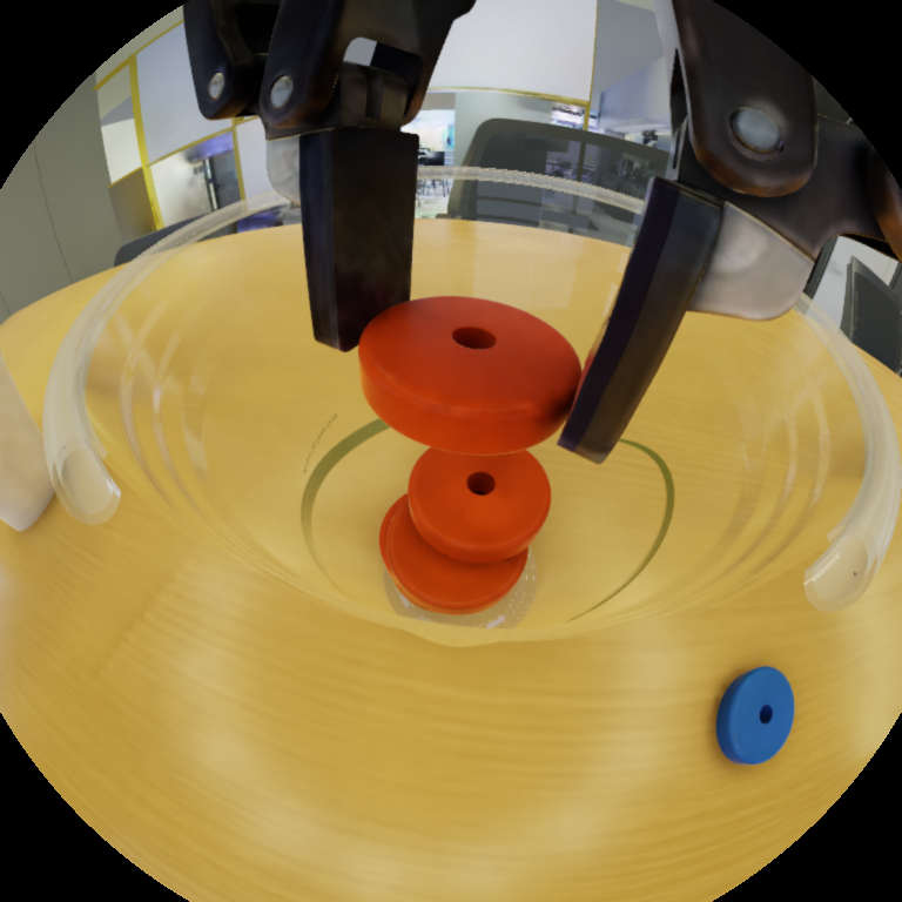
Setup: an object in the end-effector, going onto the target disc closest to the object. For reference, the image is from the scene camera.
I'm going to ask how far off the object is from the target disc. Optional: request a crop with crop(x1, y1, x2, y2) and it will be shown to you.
crop(240, 270, 630, 660)
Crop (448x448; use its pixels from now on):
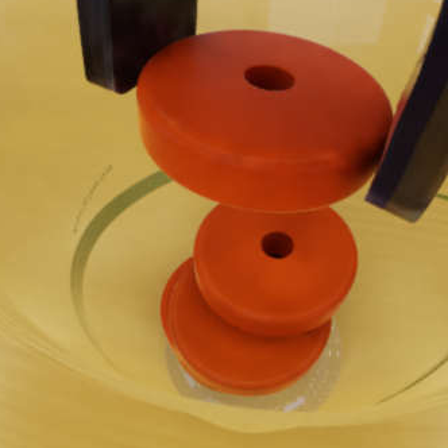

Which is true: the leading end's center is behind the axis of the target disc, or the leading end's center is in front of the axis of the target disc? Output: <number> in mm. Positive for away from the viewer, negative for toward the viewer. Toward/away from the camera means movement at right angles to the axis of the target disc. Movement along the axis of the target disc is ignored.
-3.4

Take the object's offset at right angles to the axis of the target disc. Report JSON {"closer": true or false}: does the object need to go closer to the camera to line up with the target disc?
{"closer": false}

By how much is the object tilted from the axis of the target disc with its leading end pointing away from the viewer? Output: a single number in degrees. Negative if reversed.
-2

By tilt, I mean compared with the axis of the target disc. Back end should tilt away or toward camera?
toward

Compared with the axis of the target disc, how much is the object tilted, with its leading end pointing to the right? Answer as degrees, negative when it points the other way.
-4

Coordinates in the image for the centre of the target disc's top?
(277, 244)

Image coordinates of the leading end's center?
(261, 127)

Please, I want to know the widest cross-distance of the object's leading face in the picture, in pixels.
240

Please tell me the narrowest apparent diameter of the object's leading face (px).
145

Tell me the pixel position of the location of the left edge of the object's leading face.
(145, 110)

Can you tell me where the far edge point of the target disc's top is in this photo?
(282, 184)

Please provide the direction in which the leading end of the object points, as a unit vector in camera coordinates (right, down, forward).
[-0.10, 0.67, 0.73]

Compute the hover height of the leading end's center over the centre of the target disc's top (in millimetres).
34.7

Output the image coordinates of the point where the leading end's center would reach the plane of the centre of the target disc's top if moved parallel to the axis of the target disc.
(252, 253)

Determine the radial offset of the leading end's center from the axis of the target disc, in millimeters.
6.3
